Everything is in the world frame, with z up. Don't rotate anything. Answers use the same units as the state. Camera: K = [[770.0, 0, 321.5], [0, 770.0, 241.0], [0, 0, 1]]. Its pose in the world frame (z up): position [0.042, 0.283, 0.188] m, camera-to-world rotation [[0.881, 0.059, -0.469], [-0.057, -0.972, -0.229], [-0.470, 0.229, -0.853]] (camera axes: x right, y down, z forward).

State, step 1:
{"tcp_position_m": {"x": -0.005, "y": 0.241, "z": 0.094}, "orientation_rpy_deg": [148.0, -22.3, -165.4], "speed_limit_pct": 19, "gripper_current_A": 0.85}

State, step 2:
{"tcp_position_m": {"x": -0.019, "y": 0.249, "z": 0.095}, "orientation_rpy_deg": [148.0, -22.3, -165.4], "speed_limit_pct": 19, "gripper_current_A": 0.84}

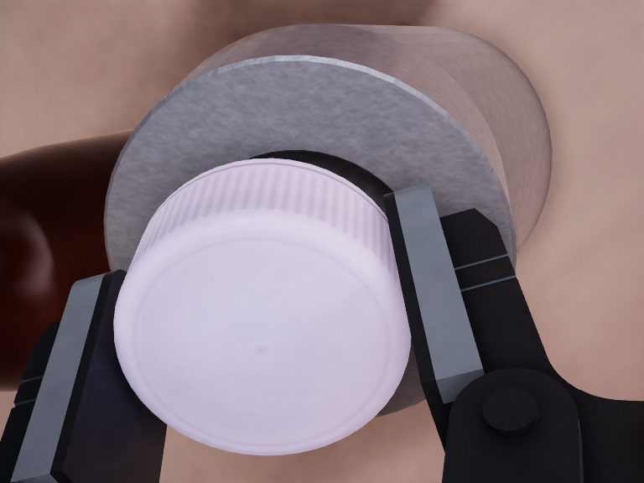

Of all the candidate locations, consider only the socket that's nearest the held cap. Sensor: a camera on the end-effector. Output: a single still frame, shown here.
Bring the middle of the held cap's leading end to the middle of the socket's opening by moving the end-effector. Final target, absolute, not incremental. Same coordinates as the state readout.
{"x": -0.023, "y": 0.247, "z": 0.079}

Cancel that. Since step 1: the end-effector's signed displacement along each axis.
{"x": -0.014, "y": 0.008, "z": 0.001}

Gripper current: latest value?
0.84 A
